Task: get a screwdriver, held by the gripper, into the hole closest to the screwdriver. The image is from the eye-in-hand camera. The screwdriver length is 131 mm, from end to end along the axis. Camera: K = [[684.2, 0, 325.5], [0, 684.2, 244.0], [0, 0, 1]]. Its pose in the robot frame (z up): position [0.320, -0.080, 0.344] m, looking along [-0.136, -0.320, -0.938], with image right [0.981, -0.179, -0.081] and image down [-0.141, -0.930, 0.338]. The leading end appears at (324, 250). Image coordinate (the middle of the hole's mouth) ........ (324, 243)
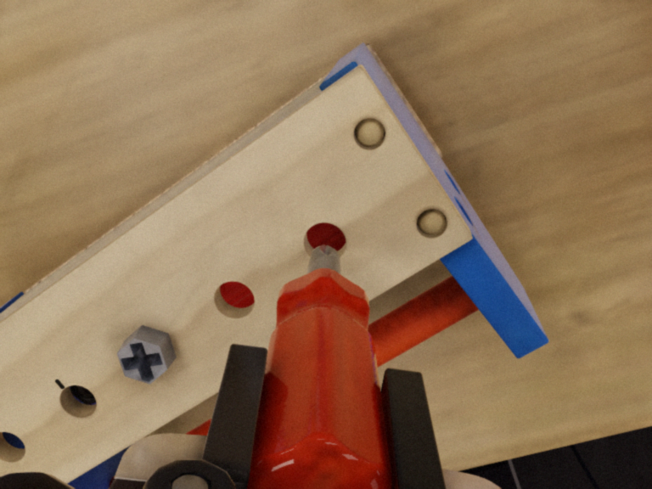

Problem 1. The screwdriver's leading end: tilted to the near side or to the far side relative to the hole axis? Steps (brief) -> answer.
If it were straight, the screwdriver would be seen about 21° from end-on
It's seen about 18° from end-on
Its back end leans 21 - 18 = 3° to the near side, so its leading end points to the far side
Answer: far side
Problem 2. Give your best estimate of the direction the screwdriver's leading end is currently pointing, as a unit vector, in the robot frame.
[-0.08, -0.02, -1.00]
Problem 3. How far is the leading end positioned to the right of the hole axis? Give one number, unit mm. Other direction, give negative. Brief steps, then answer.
Leading end at (324, 250), hole at (324, 243)
Gap along the axis ≈ 9.4 mm
Pushed straight in, it lands at (327, 240)
Its miss has a component of 1.6 px right
Scale that way ≈ 2.86 px/mm
Offset = 1.6 / 2.86 = 0.6 mm
Answer: 0.6
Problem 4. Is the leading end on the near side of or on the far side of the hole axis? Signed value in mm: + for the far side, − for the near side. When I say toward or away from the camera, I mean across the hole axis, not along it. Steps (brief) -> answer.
Leading end at (324, 250), hole at (324, 243)
Gap along the axis ≈ 9.4 mm
Pushed straight in, it lands at (327, 240)
Its miss has a component of 2.8 px to the near side
Scale that way ≈ 2.69 px/mm
Offset = 2.8 / 2.69 = 1.0 mm
Answer: -1.0
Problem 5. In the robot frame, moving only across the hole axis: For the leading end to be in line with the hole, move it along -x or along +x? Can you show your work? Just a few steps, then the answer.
Move right ≈ -0.6 mm, along [0.92, -0.39, 0.00]
Move to the far side ≈ 1.1 mm, along [-0.39, -0.92, 0.00]
x: -0.6 × 0.92 + 1.1 × -0.39 = -1.0 mm
Answer: -x
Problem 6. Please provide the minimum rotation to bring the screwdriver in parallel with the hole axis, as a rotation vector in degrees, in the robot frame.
[1, -4, 0]
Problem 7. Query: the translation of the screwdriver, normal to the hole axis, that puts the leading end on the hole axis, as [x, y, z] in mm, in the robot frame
[-0.9, -0.7, 0.0]
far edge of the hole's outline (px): (320, 262)
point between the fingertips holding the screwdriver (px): (318, 401)
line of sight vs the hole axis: 20°
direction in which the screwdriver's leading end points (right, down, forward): [0.01, -0.30, 0.95]
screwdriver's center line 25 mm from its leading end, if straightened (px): (317, 278)
